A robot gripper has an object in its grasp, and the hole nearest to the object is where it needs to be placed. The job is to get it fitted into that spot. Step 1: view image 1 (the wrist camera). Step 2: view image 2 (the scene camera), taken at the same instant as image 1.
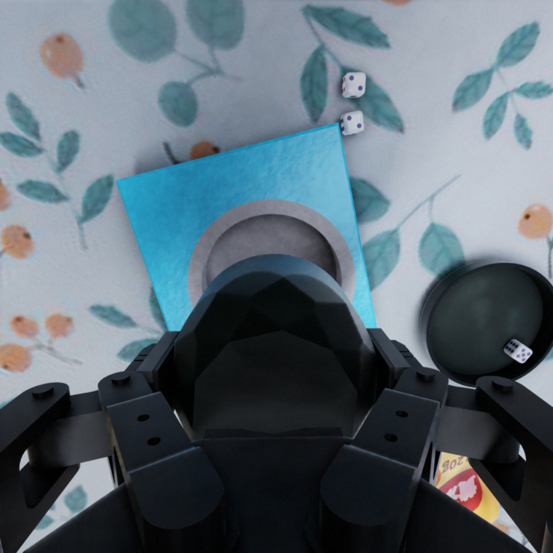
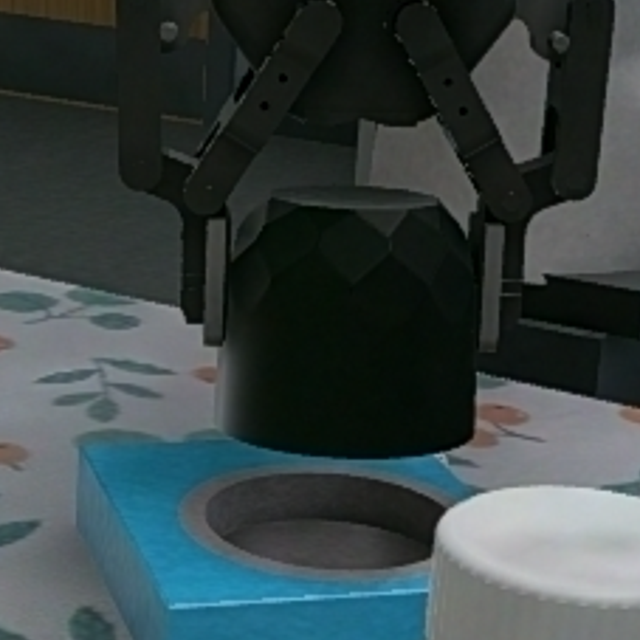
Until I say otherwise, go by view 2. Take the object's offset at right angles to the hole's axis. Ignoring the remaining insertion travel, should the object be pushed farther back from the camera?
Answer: Yes.

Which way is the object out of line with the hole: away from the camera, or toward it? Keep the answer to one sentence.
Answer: It is out of line toward the camera.

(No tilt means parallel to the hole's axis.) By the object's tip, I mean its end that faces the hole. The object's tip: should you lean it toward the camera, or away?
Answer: away

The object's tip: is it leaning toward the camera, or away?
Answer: toward

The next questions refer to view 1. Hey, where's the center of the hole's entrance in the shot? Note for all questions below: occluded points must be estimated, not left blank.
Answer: (271, 284)

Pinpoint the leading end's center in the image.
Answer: (273, 334)

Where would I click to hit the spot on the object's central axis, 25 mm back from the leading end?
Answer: (274, 355)

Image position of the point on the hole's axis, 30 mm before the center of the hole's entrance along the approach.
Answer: (272, 302)

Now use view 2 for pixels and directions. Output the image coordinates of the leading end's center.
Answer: (343, 424)

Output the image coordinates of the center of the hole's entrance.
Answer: (331, 518)

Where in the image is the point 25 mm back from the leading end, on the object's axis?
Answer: (347, 340)

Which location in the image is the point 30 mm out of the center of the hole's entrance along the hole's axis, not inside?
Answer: (337, 425)

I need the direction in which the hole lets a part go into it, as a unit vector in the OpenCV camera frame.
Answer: [-0.05, 0.95, 0.29]

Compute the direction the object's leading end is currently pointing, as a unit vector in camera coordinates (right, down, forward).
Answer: [-0.03, 0.98, 0.21]

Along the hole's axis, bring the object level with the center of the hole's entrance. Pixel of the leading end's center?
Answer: (335, 536)

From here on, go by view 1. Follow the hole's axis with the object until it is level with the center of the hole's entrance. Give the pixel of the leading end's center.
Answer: (272, 308)
